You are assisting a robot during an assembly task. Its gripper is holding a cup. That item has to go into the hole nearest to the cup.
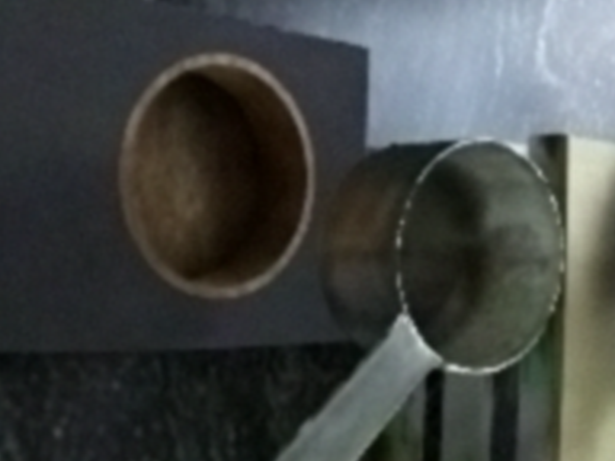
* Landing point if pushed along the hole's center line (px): (295, 246)
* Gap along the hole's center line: 30 mm
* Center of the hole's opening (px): (224, 176)
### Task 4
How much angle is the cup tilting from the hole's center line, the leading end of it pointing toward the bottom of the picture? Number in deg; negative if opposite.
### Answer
+1
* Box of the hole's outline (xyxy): [128, 64, 307, 288]
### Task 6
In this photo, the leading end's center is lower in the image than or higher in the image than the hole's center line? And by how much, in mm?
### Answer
Lower, 14 mm
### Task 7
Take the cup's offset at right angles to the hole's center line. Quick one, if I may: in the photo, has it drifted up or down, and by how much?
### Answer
Down, 14 mm
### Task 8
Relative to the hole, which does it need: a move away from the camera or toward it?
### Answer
toward
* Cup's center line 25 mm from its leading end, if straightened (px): (502, 257)
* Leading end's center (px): (397, 252)
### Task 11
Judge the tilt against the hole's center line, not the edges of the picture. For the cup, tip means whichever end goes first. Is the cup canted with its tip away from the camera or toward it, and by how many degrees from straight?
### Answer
Tip away from the camera, 7°
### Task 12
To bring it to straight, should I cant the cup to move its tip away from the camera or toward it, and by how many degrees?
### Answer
Tip toward the camera, 7°
